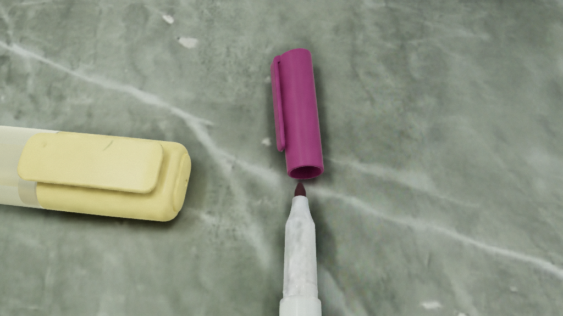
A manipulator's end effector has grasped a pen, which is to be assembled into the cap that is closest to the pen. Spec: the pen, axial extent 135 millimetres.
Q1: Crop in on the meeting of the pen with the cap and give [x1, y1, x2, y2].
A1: [230, 90, 410, 270]
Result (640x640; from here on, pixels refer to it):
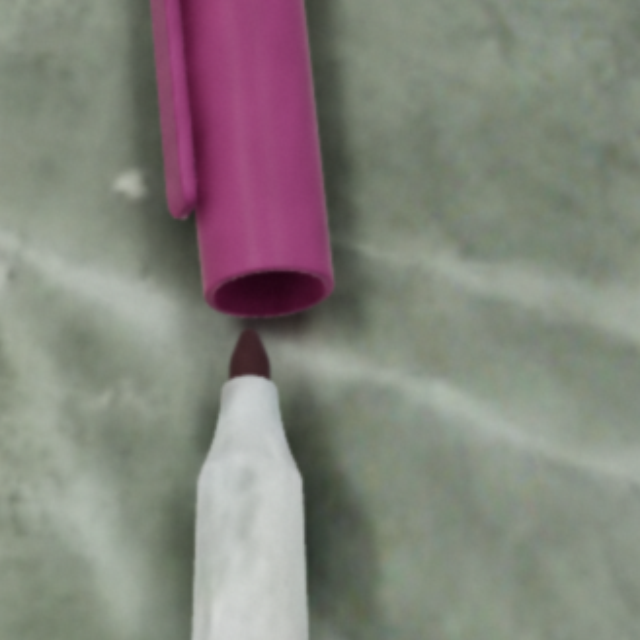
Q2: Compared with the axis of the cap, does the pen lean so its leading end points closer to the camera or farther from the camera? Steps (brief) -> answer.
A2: If it were straight, the pen would be seen about 69° from end-on
It's seen about 55° from end-on
Its tail end leans 69 - 55 = 14° closer to the camera, so its leading end points farther from the camera
So: Farther
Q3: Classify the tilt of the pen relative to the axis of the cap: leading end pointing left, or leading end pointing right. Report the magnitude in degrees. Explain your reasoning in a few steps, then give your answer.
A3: Leading end at [249, 330]
20 mm back along its center line: [250, 555]
If it were straight, that would be at [274, 577]
The difference has a component of 21.1 px left
At about 13.48 px/mm, that's 21.1 / 13.48 = 1.6 mm
Its tail end leans asin(1.6 / 20) = 5° that way, so its leading end points right
So: 5° right
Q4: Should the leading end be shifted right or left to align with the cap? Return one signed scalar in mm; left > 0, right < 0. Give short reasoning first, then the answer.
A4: Leading end at [249, 330], cap at [269, 293]
Gap along the axis ≈ 4.5 mm
Pushed straight in, it lands at [244, 279]
Its miss has a component of 23.3 px left
Scale that way ≈ 12.22 px/mm
Offset = 23.3 / 12.22 = 1.9 mm
So: -1.9
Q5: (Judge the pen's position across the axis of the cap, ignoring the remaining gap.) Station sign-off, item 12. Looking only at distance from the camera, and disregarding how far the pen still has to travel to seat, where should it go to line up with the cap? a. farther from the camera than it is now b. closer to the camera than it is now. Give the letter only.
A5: a
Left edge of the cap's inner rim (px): [212, 299]
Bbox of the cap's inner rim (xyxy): [213, 270, 324, 315]
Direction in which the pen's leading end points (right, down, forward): [0.02, -0.79, 0.61]
